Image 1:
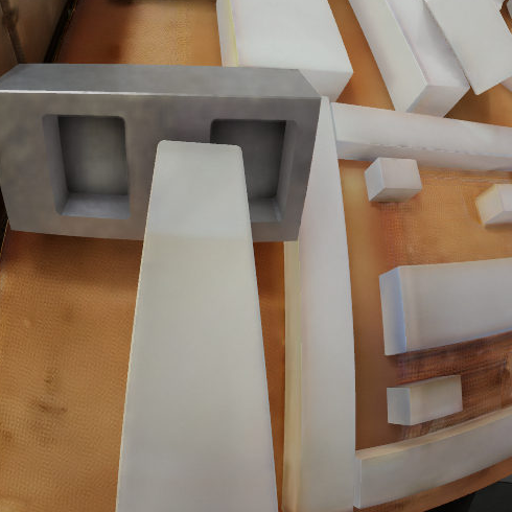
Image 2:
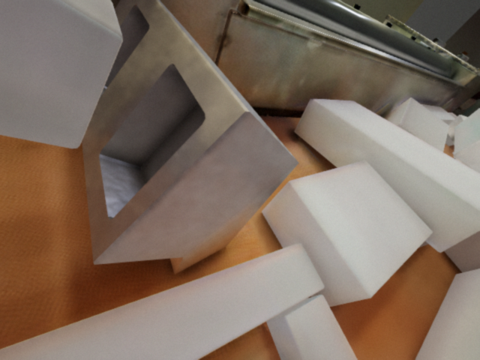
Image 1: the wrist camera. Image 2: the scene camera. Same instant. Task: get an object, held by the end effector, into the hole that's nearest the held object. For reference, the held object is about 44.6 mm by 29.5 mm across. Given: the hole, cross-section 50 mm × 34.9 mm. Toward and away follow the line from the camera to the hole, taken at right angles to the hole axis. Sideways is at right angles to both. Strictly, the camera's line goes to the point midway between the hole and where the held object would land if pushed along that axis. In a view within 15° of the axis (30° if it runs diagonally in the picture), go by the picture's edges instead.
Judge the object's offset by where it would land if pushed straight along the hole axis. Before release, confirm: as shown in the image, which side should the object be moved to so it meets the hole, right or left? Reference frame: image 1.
Right

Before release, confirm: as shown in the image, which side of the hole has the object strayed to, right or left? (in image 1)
Left

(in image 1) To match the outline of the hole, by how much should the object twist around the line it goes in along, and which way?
Anticlockwise, 3°.

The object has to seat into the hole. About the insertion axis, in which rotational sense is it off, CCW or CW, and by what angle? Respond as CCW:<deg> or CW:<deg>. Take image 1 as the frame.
CW:3

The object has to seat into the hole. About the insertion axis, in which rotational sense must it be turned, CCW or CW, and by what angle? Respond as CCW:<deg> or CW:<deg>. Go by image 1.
CCW:3

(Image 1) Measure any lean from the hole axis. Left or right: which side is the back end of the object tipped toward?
Left

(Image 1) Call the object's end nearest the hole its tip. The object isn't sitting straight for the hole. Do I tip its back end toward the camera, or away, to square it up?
Toward

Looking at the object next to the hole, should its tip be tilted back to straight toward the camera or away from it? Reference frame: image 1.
Its tip should be tilted back away from the camera.

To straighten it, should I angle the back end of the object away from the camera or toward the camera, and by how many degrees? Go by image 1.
Toward the camera, 10 degrees

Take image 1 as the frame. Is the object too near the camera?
Yes

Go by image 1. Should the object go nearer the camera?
No
